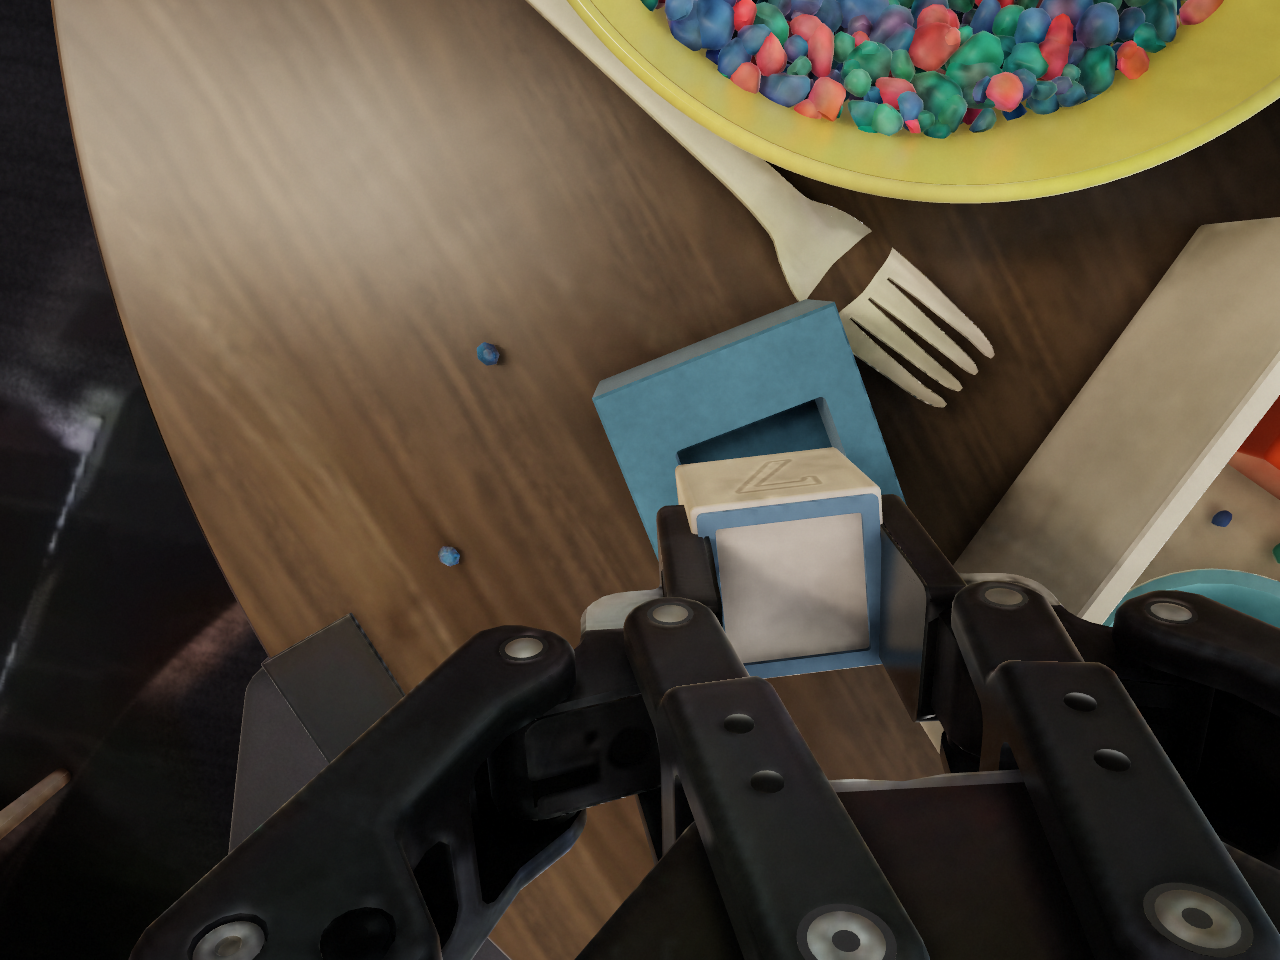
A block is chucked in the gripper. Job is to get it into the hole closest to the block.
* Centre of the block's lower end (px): [762, 533]
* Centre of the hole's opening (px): [776, 496]
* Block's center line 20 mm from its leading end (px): [783, 568]
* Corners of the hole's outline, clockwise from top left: [673, 452], [823, 394], [876, 540], [730, 595]
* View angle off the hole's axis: 14°
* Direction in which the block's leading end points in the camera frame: [-0.06, -0.24, 0.97]
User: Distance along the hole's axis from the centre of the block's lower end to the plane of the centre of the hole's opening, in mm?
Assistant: Unclear from nearly end-on: about 15 to 37 mm. A look from the side would help.
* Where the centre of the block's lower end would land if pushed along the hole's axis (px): [747, 501]
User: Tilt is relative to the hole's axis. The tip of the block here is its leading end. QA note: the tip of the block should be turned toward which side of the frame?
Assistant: Right
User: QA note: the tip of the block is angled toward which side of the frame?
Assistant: Left
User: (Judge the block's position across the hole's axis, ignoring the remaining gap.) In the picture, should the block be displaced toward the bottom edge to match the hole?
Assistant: No
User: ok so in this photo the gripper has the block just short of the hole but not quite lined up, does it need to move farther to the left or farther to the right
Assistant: farther to the right
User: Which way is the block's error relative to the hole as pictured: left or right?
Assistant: Left
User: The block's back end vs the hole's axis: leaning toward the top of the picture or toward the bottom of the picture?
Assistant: Down
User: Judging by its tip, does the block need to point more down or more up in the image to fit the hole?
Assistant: down
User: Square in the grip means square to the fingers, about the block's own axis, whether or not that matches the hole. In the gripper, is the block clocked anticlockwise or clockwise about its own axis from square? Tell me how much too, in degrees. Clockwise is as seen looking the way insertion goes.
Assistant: 4° anticlockwise
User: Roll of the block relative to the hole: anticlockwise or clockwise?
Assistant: Clockwise
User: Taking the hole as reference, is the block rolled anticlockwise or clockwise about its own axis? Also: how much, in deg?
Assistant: 15° clockwise
